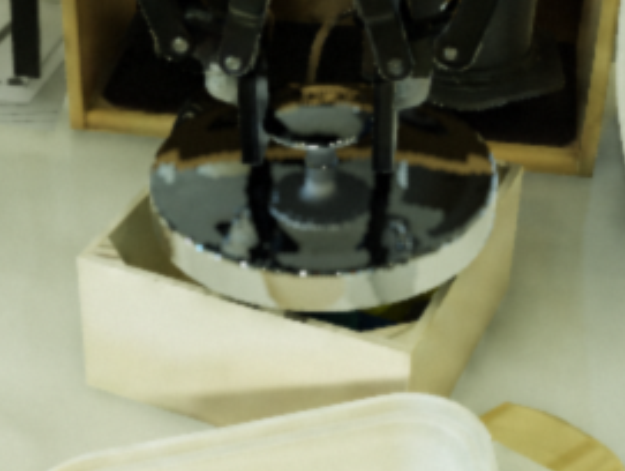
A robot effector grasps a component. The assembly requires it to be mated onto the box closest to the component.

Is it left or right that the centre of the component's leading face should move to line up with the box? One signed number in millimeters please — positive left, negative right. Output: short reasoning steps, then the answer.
Leading end at (321, 204), box at (308, 209)
Gap along the axis ≈ 10.7 mm
Pushed straight on, it lands at (320, 228)
Its miss has a component of 12.2 px right
Scale that way ≈ 2.64 px/mm
Offset = 12.2 / 2.64 = 4.6 mm
So: +4.6
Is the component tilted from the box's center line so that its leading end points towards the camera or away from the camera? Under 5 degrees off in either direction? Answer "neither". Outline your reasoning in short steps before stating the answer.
If it were straight, the component would be seen about 56° from end-on
It's seen about 55° from end-on
Its rear end leans 56 - 55 = 1° towards the camera, so its leading end points away from the camera
So: neither
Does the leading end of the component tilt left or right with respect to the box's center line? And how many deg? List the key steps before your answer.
Leading end at (321, 204)
30 mm back along its center line: (320, 136)
If it were straight, that would be at (324, 136)
The difference has a component of 3.9 px left
At about 2.78 px/mm, that's 3.9 / 2.78 = 1.4 mm
Its rear end leans asin(1.4 / 30) = 3° that way, so its leading end points right
So: 3 degrees right
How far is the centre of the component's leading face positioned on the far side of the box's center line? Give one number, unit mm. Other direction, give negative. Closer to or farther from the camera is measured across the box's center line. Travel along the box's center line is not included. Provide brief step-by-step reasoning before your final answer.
Leading end at (321, 204), box at (308, 209)
Gap along the axis ≈ 10.7 mm
Pushed straight on, it lands at (320, 228)
Its miss has a component of 18.4 px towards the camera
Scale that way ≈ 1.49 px/mm
Offset = 18.4 / 1.49 = 12.3 mm
So: -12.3
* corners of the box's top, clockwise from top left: (227, 96), (524, 164), (414, 356), (75, 257)
